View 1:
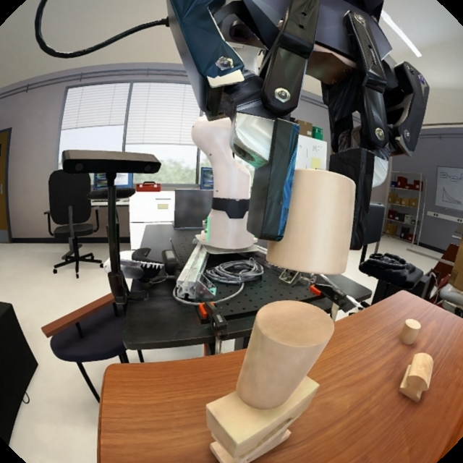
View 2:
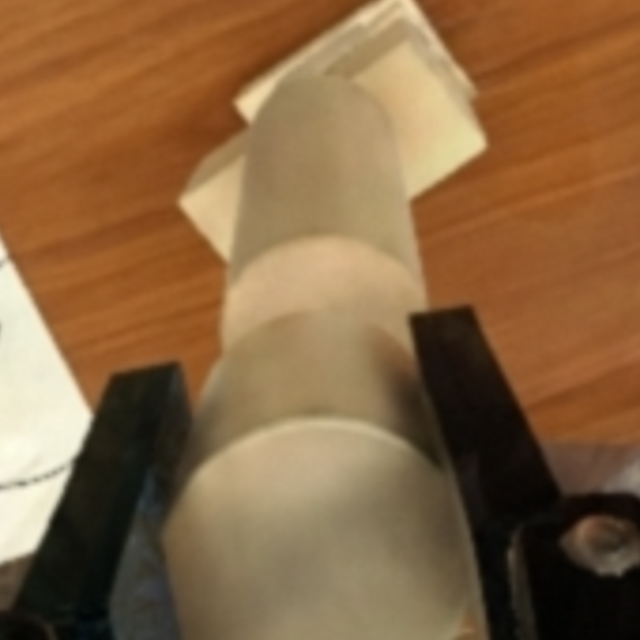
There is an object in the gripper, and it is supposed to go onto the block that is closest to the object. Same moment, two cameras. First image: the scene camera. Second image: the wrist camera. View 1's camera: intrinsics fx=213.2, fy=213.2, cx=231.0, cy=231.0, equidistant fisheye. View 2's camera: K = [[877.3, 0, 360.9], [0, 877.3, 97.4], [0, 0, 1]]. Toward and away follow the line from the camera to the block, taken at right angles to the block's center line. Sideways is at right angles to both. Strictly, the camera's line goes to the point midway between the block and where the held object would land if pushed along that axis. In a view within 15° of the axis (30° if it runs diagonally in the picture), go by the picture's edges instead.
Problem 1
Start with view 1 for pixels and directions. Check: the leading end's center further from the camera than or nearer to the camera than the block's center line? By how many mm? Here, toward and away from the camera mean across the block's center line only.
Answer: 0.6 mm further
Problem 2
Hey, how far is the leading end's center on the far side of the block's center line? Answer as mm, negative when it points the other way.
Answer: 0.6
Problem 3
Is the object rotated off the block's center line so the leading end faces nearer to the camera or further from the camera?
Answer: Nearer
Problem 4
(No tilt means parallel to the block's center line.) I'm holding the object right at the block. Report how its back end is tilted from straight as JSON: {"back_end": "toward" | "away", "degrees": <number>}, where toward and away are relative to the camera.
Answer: {"back_end": "away", "degrees": 11}
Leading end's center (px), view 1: (305, 265)
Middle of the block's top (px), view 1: (295, 319)
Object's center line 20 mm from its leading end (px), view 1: (313, 208)
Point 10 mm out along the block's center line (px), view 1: (300, 297)
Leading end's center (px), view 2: (315, 422)
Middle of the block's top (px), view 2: (325, 334)
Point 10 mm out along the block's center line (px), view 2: (321, 372)
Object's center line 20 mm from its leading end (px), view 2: (315, 511)
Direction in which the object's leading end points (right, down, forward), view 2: [-0.05, -0.07, 1.00]
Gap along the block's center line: 22.3 mm
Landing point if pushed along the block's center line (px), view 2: (324, 330)
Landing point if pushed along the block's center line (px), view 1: (295, 318)
